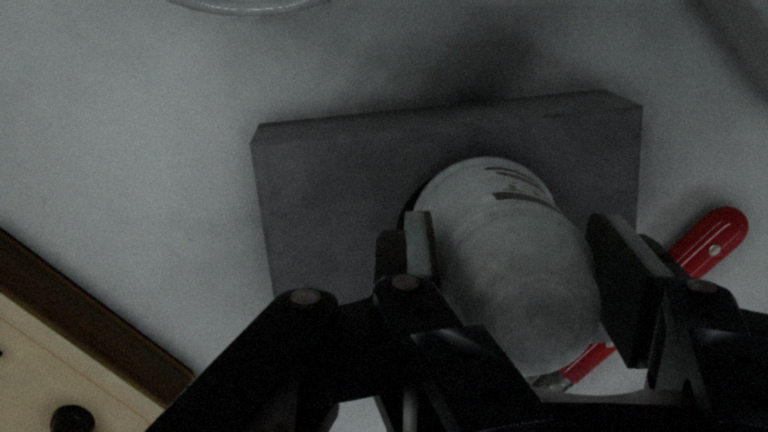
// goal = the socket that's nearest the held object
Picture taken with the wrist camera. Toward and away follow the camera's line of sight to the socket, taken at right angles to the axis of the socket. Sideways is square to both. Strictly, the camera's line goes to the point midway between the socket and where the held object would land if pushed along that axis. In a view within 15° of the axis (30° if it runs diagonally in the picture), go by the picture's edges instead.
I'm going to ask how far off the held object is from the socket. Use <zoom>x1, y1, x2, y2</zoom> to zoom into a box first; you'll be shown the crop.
<zoom>210, 2, 640, 432</zoom>
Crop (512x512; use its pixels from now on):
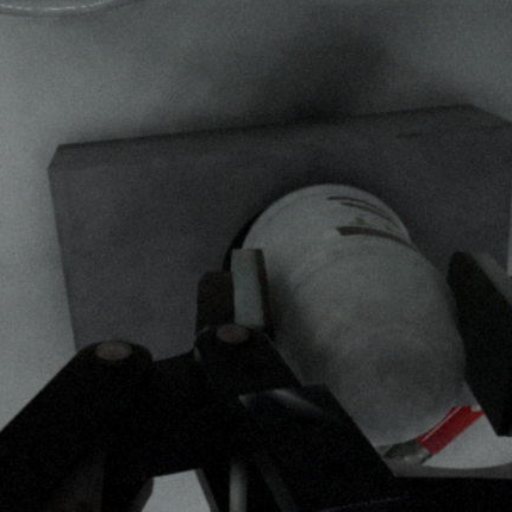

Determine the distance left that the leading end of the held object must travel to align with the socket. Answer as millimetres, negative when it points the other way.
4.8

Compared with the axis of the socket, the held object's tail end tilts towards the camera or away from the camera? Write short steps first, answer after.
Leading end at (325, 270)
50 mm back along its center line: (365, 338)
If it were straight, that would be at (379, 361)
The difference has a component of 25.9 px towards the camera
At about 4.36 px/mm, that's 25.9 / 4.36 = 5.9 mm
Its tail end leans asin(5.9 / 50) = 7° that way, so its leading end points away from the camera
=> Towards

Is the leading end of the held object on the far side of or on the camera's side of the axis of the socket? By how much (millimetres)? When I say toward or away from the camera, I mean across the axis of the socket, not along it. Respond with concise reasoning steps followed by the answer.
Leading end at (325, 270), socket at (310, 280)
Gap along the axis ≈ 4.4 mm
Pushed straight in, it lands at (322, 264)
Its miss has a component of 9.2 px towards the camera
Scale that way ≈ 3.42 px/mm
Offset = 9.2 / 3.42 = 2.7 mm
=> Camera's side, 2.7 mm

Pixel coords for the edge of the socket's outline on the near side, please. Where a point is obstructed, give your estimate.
(268, 206)

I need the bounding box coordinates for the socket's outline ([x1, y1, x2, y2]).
[220, 194, 399, 360]

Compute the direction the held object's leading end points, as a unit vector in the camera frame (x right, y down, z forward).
[-0.01, -0.25, 0.97]

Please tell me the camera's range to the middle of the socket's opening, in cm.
21.2 cm
